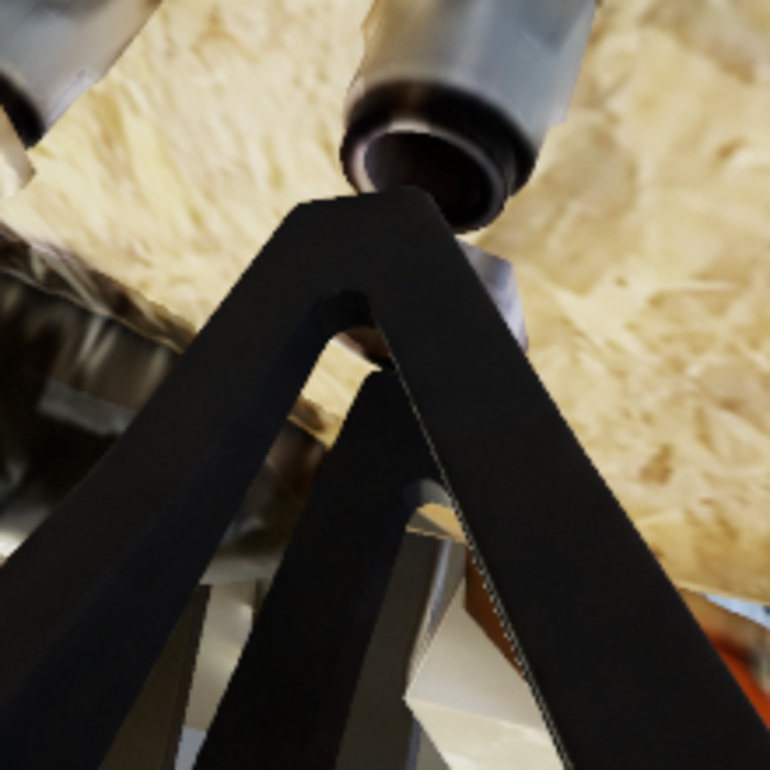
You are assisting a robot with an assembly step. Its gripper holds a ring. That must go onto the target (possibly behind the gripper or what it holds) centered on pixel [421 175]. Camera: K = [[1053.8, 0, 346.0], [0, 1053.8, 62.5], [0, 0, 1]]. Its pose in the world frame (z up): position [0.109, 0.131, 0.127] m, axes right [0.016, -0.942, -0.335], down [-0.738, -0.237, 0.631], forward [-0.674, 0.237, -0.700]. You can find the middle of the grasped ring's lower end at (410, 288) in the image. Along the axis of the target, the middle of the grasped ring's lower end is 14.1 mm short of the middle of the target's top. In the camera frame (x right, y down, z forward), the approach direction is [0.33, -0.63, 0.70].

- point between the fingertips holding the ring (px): (394, 293)
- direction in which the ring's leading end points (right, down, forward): [0.33, -0.67, 0.66]
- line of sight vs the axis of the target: 49.4 degrees
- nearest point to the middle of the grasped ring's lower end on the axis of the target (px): (385, 264)
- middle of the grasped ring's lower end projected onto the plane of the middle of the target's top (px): (444, 198)

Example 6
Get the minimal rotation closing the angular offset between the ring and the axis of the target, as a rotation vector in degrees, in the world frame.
[0, 3, 0]

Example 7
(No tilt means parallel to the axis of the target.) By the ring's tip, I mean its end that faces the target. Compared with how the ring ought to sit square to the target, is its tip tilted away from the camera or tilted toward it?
Toward it

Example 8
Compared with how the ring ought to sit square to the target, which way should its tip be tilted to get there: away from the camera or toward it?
Away from the camera

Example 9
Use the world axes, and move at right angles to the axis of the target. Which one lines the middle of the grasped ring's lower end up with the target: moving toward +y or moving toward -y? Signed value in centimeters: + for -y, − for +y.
-0.3

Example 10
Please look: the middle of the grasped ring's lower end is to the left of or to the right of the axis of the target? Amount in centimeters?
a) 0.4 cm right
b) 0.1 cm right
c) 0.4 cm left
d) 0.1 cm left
a

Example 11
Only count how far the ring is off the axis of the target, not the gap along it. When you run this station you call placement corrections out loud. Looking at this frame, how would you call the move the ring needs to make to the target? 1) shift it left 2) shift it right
1

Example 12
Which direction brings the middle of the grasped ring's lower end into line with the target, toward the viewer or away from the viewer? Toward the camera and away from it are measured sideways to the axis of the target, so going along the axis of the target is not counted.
toward

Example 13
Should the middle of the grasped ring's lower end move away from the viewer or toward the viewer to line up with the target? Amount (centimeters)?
toward, 0.2 cm

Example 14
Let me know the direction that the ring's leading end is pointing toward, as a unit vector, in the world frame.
[0.05, 0.00, -1.00]
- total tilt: 3.1 degrees
